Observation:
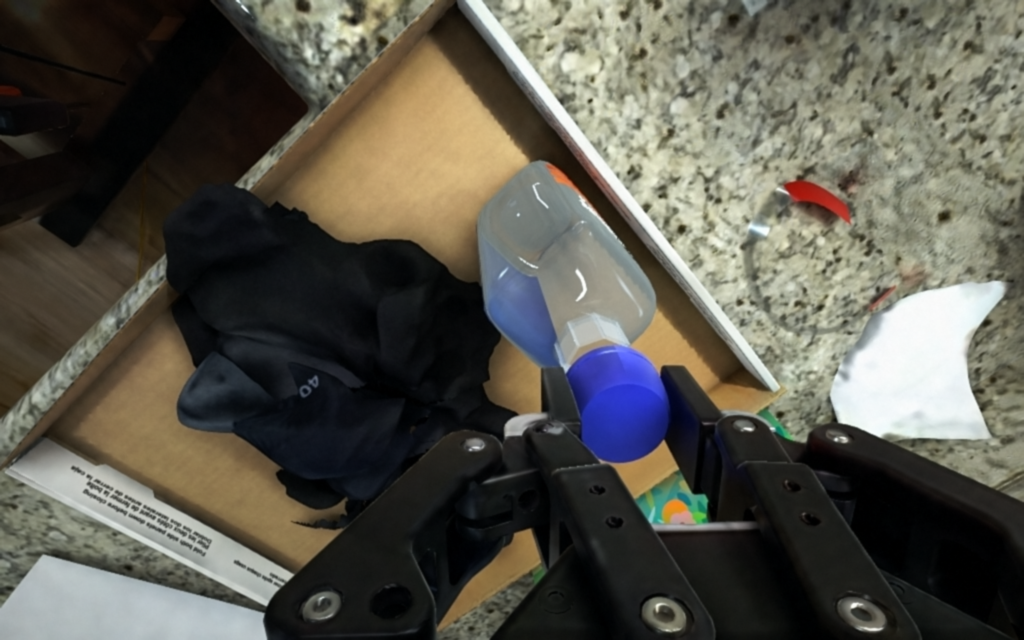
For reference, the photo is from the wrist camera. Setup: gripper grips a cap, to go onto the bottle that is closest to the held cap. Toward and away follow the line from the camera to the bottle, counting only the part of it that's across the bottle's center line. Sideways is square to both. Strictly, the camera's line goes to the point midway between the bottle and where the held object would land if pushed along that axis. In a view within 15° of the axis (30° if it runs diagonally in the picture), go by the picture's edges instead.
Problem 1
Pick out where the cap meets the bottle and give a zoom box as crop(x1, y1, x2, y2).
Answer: crop(510, 280, 720, 490)
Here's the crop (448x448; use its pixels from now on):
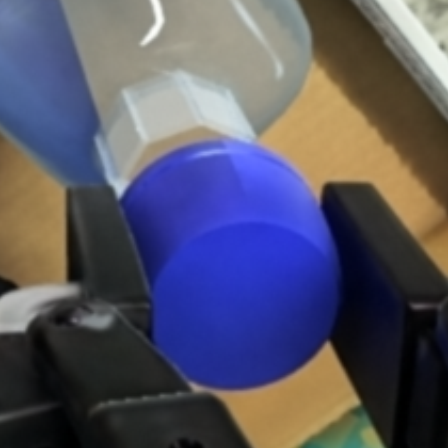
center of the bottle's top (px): [192, 188]
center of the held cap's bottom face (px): [212, 235]
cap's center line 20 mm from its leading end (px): [241, 302]
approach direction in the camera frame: [-0.09, -0.45, 0.89]
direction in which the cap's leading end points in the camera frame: [-0.03, -0.32, 0.95]
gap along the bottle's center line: 14 mm
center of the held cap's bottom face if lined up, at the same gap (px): [214, 237]
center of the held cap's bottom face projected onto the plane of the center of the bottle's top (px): [190, 186]

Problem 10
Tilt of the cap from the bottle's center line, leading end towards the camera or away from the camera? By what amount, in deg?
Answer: away, 9°

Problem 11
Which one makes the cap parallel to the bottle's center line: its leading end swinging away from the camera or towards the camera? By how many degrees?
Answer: towards, 9°
